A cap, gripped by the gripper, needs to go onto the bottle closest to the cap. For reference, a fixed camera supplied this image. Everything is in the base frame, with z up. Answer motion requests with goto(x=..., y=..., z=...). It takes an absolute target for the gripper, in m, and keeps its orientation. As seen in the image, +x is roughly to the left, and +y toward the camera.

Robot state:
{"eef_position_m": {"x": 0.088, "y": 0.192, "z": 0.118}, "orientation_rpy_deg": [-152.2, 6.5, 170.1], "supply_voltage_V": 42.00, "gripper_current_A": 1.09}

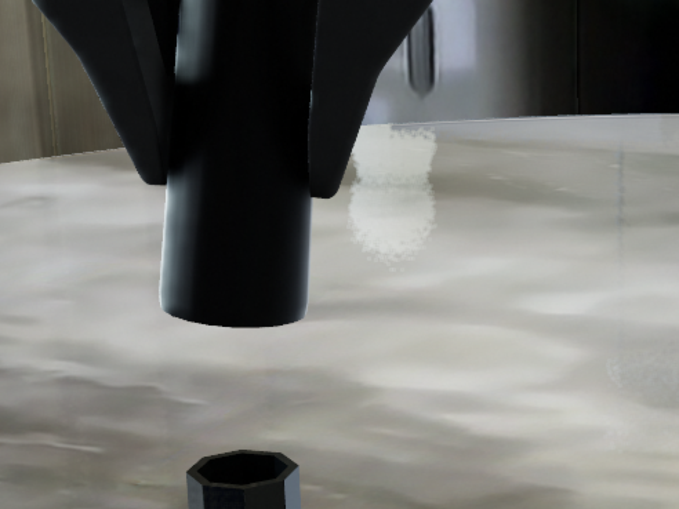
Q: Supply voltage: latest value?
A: 42.00 V
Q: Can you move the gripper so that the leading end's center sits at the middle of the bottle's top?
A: goto(x=0.088, y=0.192, z=0.094)
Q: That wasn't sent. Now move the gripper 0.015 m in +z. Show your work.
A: Now at {"x": 0.088, "y": 0.192, "z": 0.118}
Move by {"x": 0.000, "y": 0.000, "z": 0.015}
x: 0.088 + 0.000 = 0.088
y: 0.192 + 0.000 = 0.192
z: 0.118 + 0.015 = 0.133
So: goto(x=0.088, y=0.192, z=0.133)
